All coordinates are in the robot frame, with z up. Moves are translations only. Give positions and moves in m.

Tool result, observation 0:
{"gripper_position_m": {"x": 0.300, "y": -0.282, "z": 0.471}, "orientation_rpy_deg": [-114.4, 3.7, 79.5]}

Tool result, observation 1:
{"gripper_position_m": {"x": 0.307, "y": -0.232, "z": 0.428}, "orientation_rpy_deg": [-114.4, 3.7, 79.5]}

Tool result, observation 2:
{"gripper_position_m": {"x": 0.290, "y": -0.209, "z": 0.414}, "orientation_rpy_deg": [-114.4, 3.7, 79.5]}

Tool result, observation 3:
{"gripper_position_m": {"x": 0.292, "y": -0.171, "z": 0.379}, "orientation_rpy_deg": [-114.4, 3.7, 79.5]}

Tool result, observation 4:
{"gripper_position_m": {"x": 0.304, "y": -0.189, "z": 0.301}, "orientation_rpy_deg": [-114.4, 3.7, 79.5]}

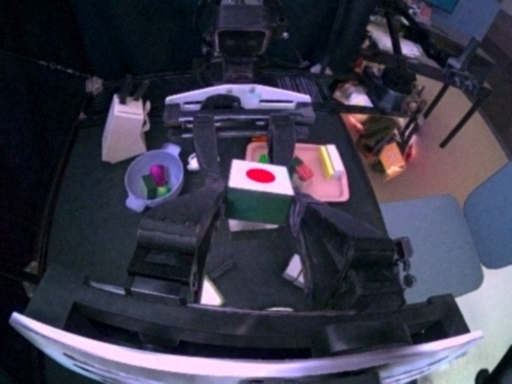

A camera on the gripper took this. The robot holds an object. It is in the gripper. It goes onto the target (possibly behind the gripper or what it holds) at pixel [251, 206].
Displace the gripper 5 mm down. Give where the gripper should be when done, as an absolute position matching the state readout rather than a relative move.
{"x": 0.304, "y": -0.189, "z": 0.296}
